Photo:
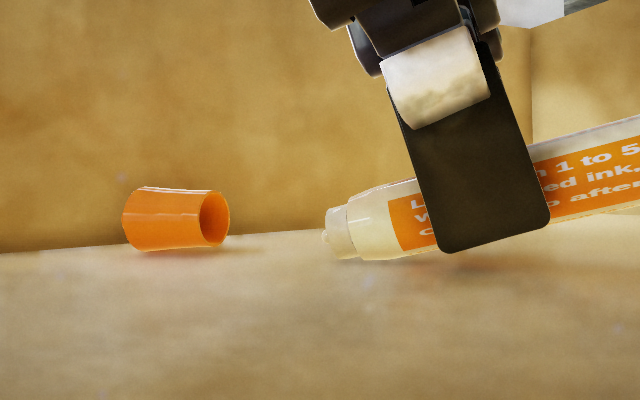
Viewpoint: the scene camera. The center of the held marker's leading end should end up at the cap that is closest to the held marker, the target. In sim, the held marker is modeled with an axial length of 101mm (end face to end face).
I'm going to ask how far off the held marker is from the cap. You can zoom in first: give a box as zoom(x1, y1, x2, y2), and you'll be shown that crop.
zoom(50, 40, 410, 400)
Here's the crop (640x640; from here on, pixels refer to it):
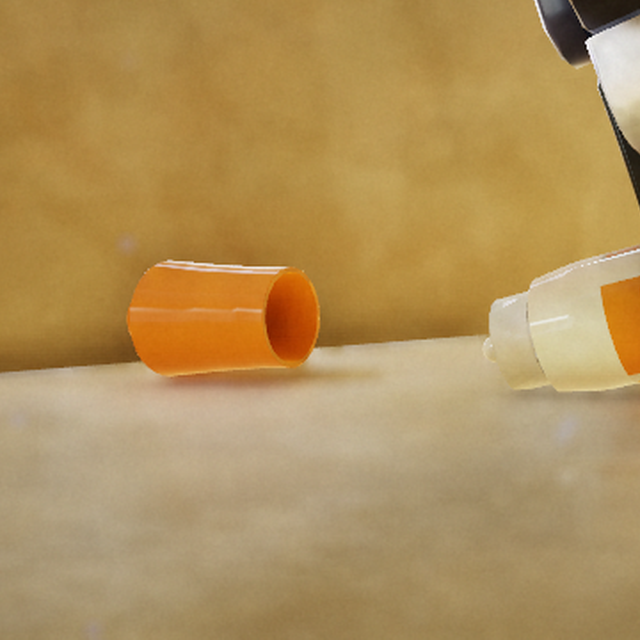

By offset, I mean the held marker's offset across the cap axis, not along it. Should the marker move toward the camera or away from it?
away

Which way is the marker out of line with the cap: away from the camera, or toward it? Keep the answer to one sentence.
It is out of line toward the camera.

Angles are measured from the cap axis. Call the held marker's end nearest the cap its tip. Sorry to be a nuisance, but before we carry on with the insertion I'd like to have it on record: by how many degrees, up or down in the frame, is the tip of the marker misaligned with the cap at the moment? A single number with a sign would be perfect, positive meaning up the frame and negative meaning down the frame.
-13°

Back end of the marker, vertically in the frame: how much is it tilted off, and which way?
13°, up

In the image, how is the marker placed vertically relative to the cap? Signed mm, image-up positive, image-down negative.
-4.9 mm

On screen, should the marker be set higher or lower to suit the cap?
higher
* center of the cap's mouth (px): (292, 317)
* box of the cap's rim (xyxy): [265, 272, 317, 362]
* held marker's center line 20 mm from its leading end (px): (623, 317)
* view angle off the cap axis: 56°
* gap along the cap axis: 32.9 mm
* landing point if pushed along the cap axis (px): (281, 349)
